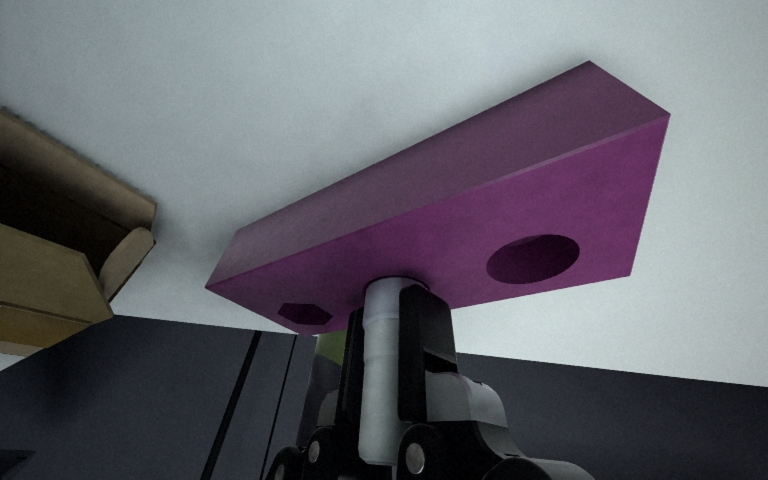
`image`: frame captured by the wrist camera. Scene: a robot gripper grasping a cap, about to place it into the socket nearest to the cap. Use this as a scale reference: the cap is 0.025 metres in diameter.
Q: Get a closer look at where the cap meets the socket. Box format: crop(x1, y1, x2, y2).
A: crop(180, 130, 530, 480)
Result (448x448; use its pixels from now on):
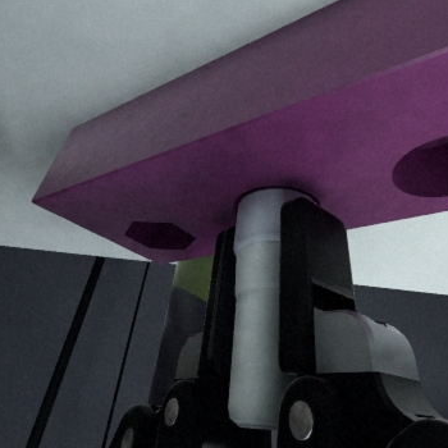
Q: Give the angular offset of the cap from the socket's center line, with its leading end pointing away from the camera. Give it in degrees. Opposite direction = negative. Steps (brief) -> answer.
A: If it were straight, the cap would be seen about 61° from end-on
It's seen about 61° from end-on
Its rear end leans 61 - 61 = 0°
So: 0
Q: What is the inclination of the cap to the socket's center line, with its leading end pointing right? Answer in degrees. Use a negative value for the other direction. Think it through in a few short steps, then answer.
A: Leading end at (278, 209)
50 mm back along its center line: (272, 418)
If it were straight, that would be at (275, 418)
The difference has a component of 3.1 px left
At about 4.69 px/mm, that's 3.1 / 4.69 = 0.7 mm
Its rear end leans asin(0.7 / 50) = 1° that way, so its leading end points right
So: 1
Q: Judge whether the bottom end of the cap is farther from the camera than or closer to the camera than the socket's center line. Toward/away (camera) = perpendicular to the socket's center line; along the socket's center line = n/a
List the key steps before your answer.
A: Leading end at (278, 209), socket at (276, 209)
Gap along the axis ≈ 2.5 mm
Pushed straight in, it lands at (278, 202)
Its miss has a component of 7.0 px closer to the camera
Scale that way ≈ 1.55 px/mm
Offset = 7.0 / 1.55 = 4.5 mm
So: closer
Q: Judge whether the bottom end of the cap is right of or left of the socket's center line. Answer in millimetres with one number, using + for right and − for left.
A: 0.5
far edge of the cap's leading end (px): (278, 227)
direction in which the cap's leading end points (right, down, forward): [0.06, -0.76, 0.65]
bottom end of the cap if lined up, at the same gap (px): (276, 216)
